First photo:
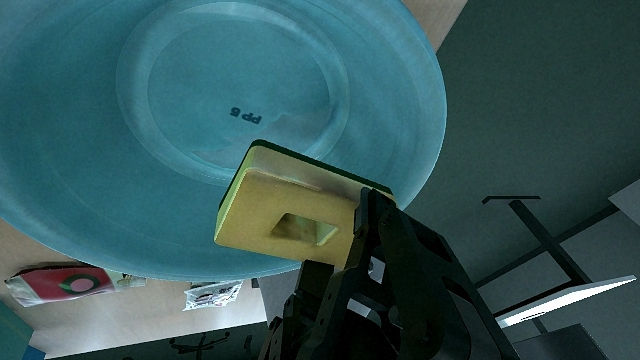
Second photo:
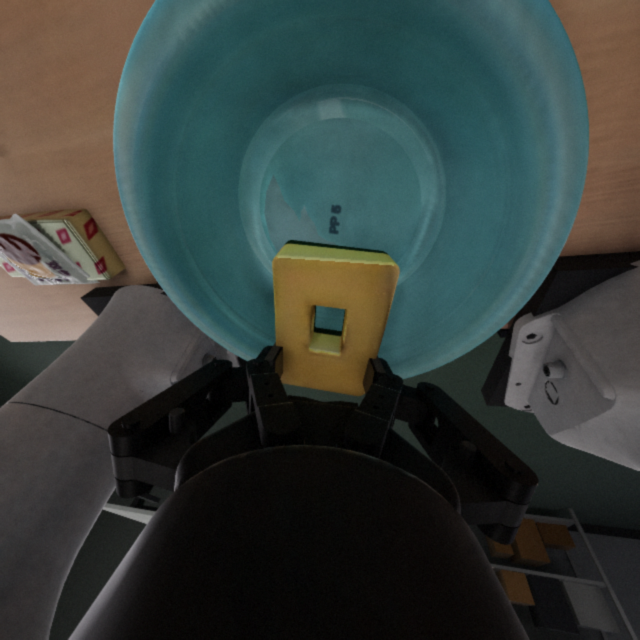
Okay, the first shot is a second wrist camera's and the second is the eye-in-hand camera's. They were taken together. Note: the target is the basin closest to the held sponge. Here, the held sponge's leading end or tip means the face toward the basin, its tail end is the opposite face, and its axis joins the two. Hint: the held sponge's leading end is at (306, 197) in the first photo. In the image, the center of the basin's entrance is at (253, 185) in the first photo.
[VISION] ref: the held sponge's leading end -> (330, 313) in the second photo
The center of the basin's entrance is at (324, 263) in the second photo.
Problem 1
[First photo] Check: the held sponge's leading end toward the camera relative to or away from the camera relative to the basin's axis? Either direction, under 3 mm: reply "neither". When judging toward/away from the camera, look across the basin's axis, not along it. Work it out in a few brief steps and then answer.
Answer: The first photo: leading end at (306, 197), basin at (253, 185)
The second photo: leading end at (330, 313), basin at (324, 263)
Let g be the gap along the axis, d the offset away from the first photo's camera, and s the offset to the right in the first photo
s ≈ 32.9 mm
In the first photo it looks 11.0 mm out along the axis: 0.76 g + 0.65 d - 0.08 s = 11.0
In the second photo it looks 13.2 mm across the axis (right is positive): -0.75 d + 0.66 s = 13.2
Solving: g = 8.2 mm, d = 11.4 mm
Answer: away
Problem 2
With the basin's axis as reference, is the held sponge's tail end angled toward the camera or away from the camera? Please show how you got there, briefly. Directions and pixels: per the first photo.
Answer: Leading end at (306, 197)
20 mm back along its center line: (309, 222)
If it were straight, that would be at (312, 223)
The difference has a component of 1.5 px toward the camera
At about 0.85 px/mm, that's 1.5 / 0.85 = 1.8 mm
Its tail end leans asin(1.8 / 20) = 5° that way, so its leading end points away from the camera
Answer: toward
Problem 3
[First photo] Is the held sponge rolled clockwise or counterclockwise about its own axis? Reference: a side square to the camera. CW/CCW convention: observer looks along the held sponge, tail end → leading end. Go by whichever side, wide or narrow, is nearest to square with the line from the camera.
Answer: clockwise
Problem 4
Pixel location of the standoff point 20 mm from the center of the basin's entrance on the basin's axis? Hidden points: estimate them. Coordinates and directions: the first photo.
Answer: (255, 211)
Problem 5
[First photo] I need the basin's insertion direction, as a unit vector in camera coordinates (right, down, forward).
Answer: [-0.22, -0.74, 0.63]
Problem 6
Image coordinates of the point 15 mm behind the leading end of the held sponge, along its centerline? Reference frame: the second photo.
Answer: (328, 325)
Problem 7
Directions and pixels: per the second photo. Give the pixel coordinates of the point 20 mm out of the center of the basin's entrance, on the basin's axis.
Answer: (320, 280)
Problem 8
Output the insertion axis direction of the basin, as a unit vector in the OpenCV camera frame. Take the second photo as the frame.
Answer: [0.15, -0.66, 0.74]
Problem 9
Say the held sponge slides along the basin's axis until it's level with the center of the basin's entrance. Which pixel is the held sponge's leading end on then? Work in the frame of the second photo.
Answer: (331, 306)
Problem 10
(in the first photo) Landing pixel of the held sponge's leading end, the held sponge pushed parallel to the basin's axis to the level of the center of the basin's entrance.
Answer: (304, 188)
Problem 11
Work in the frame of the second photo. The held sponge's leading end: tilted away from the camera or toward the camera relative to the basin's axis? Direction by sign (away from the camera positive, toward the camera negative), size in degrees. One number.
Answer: 8
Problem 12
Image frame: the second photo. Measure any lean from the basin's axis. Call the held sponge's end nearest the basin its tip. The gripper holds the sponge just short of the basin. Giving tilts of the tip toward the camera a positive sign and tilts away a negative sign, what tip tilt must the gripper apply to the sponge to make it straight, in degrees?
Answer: +8°
